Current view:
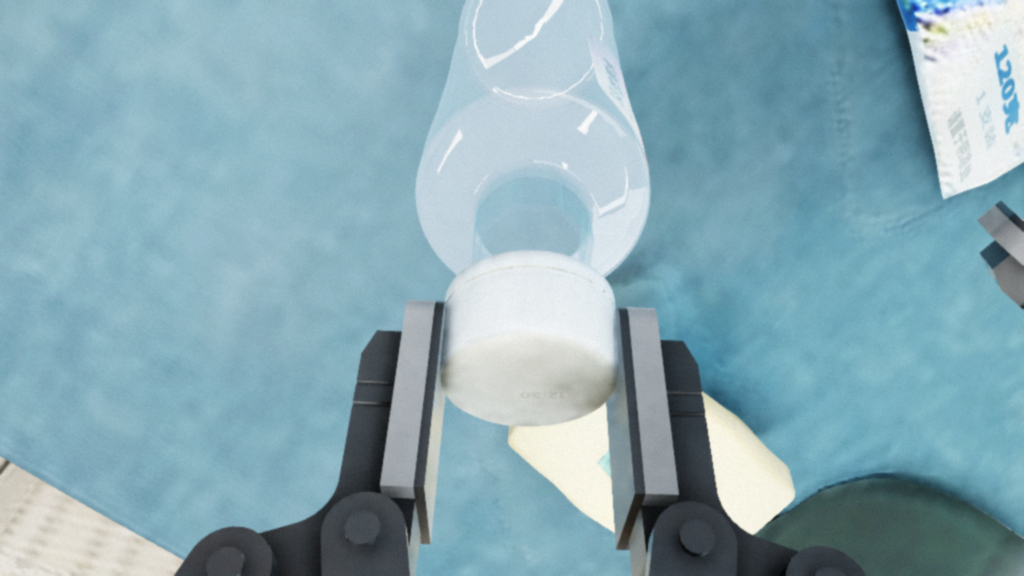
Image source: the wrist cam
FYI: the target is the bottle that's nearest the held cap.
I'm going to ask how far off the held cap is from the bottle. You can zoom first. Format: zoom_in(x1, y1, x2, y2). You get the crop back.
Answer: zoom_in(360, 120, 650, 410)
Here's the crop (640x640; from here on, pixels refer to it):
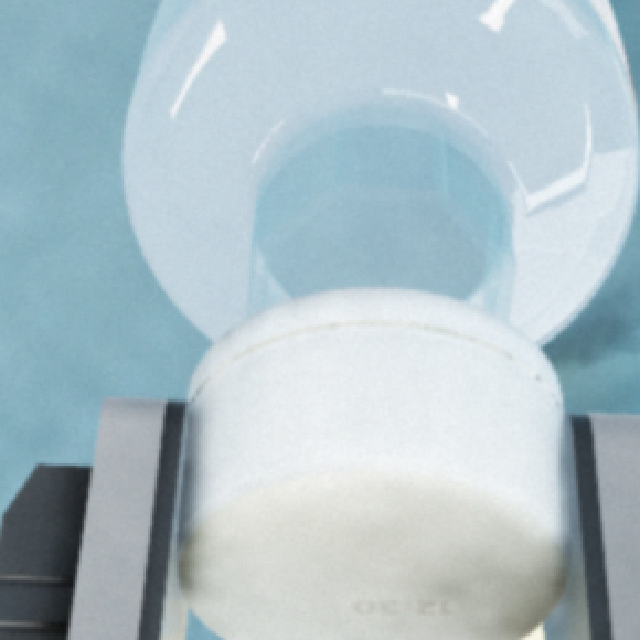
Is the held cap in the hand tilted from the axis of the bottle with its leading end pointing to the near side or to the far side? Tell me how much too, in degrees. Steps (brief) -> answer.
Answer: If it were straight, the held cap would be seen about 32° from end-on
It's seen about 53° from end-on
Its tail end leans 53 - 32 = 21° to the far side, so its leading end points to the near side
Answer: near side, 21 degrees
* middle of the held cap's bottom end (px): (374, 406)
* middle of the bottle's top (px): (378, 305)
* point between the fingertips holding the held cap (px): (371, 530)
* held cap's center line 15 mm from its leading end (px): (373, 556)
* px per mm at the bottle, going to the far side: 9.4
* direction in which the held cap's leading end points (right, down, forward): [0.02, -0.79, 0.62]
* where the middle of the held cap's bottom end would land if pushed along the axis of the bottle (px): (375, 299)
